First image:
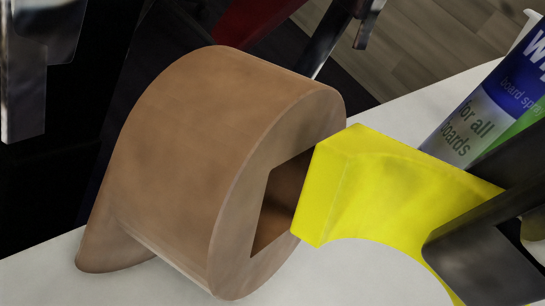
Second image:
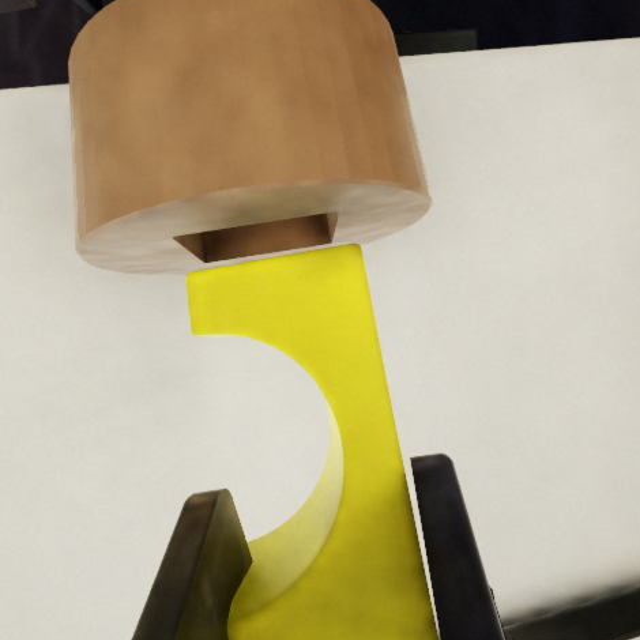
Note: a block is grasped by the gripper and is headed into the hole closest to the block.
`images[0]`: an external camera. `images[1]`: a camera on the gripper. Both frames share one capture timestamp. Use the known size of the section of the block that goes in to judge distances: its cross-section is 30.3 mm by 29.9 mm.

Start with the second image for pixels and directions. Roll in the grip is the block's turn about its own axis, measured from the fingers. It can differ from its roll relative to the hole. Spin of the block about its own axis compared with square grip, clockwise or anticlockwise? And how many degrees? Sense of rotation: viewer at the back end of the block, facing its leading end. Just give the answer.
13 degrees clockwise

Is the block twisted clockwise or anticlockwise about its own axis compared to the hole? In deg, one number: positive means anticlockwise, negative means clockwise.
-3

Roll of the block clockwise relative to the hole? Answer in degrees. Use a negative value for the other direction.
3

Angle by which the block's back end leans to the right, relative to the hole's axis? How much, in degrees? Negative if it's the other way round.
1

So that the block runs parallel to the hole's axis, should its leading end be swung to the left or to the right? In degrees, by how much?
1 degree right

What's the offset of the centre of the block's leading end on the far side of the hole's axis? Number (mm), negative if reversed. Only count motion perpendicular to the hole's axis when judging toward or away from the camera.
-12.6

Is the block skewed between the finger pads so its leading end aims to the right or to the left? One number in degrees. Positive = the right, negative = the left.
0
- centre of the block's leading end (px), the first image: (323,174)
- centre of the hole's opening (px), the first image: (288,197)
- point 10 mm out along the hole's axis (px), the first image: (314,212)
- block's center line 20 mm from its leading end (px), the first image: (383,204)
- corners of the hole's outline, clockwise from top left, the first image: (269,170), (324,139), (302,218), (248,260)
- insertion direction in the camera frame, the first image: [-0.81, -0.41, 0.43]
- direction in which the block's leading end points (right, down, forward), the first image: [-0.81, -0.41, 0.41]
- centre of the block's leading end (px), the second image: (275,267)
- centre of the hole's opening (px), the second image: (263,240)
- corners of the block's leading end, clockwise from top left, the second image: (183,270), (361,240), (340,266), (209,288)
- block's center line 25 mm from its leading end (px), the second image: (296,403)
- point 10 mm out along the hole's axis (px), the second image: (269,285)
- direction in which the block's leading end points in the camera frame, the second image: [-0.18, -0.95, 0.24]
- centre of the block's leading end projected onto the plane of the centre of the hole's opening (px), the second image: (269,226)
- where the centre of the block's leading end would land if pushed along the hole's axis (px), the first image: (300,162)
